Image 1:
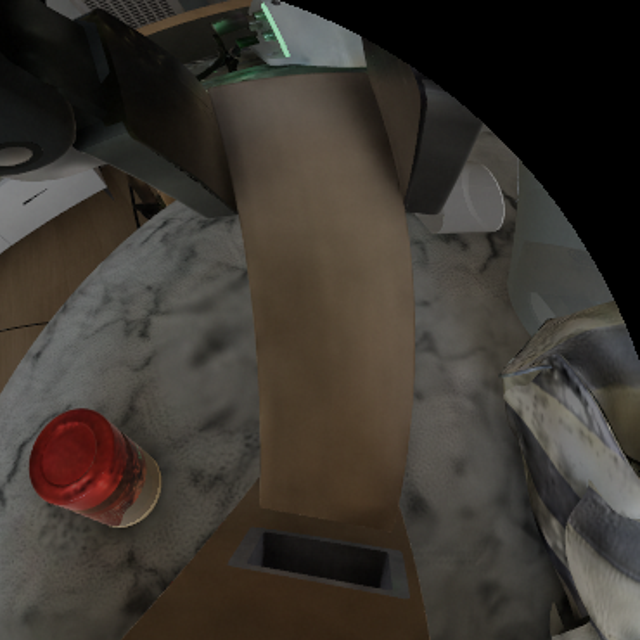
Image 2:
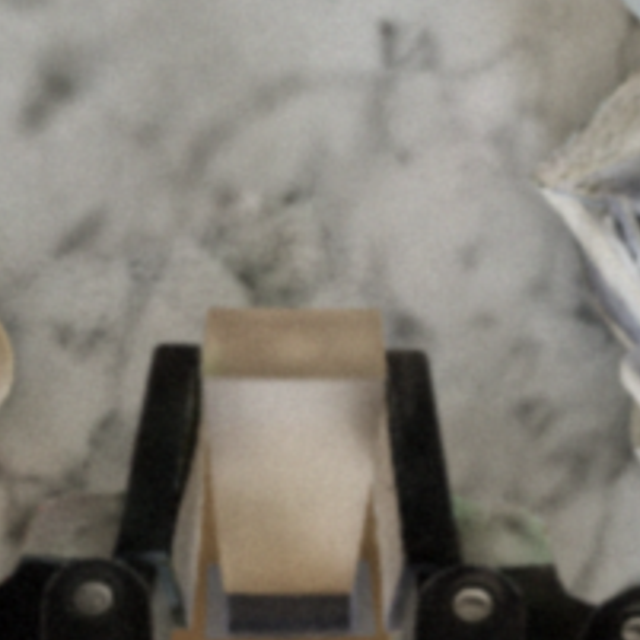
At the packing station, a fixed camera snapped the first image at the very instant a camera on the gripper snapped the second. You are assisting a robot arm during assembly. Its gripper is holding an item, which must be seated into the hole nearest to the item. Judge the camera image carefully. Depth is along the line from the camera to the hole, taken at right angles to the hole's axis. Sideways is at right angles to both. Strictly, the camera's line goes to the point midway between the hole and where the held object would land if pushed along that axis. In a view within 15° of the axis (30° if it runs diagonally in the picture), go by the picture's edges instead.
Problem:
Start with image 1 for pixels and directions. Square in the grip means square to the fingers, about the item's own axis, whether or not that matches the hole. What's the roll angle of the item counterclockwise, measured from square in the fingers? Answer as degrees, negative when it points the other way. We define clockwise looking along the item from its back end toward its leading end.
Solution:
1
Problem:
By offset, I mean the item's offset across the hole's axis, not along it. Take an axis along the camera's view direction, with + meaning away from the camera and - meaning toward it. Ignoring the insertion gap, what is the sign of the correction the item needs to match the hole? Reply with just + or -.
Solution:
-
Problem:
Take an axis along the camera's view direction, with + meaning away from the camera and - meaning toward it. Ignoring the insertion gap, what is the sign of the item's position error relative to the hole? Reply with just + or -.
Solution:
+
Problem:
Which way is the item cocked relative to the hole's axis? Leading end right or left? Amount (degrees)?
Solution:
Left, 1°
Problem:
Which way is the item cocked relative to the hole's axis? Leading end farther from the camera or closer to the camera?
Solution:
Farther
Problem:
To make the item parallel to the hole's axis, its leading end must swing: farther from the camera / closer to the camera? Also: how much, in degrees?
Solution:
Closer, 8°
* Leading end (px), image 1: (329, 504)
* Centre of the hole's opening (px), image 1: (322, 557)
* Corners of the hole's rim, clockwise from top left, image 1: (263, 531), (388, 552), (392, 591), (245, 563)
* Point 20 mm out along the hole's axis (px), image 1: (333, 455)
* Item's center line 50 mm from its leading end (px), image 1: (324, 224)
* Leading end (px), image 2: (287, 566)
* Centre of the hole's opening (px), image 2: (289, 600)
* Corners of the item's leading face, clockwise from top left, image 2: (226, 537), (349, 537), (352, 594), (223, 593)
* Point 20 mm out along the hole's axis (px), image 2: (288, 551)
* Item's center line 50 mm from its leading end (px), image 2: (290, 439)
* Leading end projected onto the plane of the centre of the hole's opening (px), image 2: (288, 590)
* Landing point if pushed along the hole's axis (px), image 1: (323, 551)
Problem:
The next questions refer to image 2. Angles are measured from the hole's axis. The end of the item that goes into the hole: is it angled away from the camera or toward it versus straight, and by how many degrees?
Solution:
Away from the camera, 8°
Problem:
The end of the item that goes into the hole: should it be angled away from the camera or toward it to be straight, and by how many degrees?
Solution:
Toward the camera, 8°
